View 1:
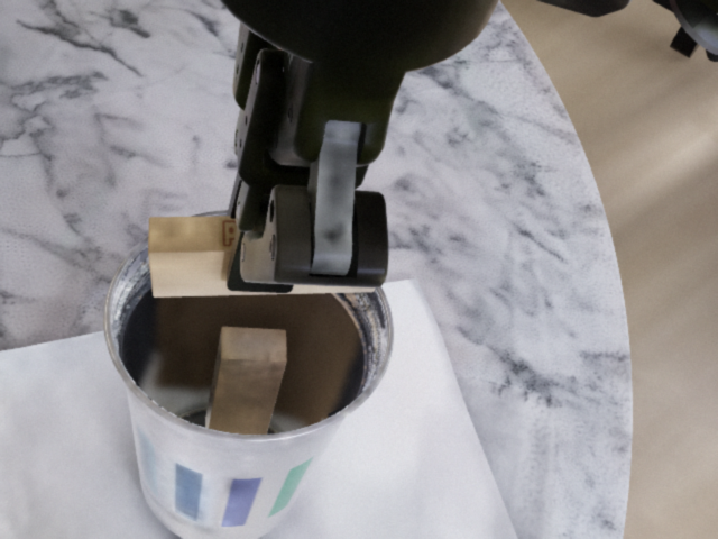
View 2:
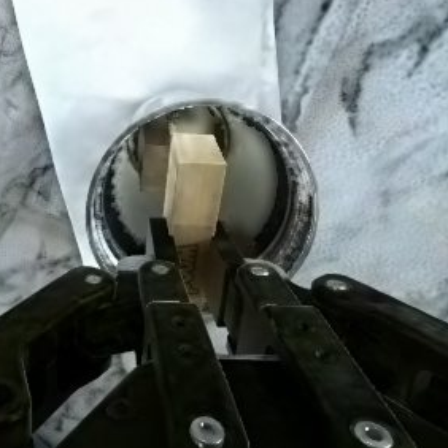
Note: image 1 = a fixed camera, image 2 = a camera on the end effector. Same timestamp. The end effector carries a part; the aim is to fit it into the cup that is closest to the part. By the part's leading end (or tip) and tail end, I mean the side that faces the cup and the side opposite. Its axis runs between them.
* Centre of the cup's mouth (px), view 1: (252, 317)
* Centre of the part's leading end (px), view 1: (264, 277)
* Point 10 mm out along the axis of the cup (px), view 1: (256, 300)
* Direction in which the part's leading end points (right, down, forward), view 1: [-0.09, 0.58, 0.81]
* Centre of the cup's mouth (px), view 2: (200, 219)
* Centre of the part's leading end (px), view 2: (181, 223)
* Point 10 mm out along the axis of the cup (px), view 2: (203, 230)
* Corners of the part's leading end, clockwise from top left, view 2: (171, 132), (214, 134), (188, 298), (154, 296)
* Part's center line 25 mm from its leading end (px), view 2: (188, 262)
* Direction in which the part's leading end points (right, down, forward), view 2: [0.04, -0.47, 0.88]
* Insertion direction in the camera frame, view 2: [0.07, -0.37, 0.93]
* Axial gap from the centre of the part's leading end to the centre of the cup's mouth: 10.9 mm
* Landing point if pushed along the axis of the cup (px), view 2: (179, 212)
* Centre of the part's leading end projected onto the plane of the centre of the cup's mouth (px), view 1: (260, 296)
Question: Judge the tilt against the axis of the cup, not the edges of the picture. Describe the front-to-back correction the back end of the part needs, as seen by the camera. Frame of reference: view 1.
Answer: Leaning away from the camera
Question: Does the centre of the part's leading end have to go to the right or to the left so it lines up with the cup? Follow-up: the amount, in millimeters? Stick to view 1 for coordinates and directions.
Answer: Left, 0.9 mm
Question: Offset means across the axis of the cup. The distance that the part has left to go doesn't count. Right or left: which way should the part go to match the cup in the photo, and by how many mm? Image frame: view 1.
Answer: Left, 0.9 mm
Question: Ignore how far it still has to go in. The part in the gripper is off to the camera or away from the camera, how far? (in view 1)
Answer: Away from the camera, 9.5 mm.
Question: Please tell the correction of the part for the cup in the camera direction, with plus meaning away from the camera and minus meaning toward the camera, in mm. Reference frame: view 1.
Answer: -9.5 mm
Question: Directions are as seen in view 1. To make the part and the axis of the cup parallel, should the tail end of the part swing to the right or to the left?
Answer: Right
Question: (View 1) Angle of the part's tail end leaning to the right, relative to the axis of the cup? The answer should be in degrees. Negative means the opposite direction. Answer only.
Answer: -5.7
